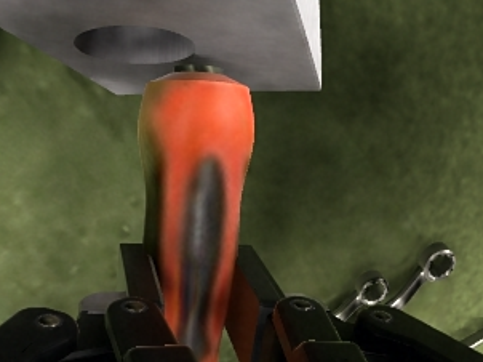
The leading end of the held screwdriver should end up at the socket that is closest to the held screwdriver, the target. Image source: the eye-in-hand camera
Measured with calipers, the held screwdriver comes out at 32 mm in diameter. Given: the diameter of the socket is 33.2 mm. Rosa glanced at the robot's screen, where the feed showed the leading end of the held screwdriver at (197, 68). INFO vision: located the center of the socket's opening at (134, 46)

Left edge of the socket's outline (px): (74, 44)
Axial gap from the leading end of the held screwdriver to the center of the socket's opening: 4.4 mm
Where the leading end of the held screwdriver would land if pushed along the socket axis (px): (198, 53)
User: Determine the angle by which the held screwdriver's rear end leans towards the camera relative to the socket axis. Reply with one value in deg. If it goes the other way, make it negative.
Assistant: -8
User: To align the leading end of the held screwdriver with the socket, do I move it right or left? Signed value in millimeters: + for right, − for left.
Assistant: -17.4
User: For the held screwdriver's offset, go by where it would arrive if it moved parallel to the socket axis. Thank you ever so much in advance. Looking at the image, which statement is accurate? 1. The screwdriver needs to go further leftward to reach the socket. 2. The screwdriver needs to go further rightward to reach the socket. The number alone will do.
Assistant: 1
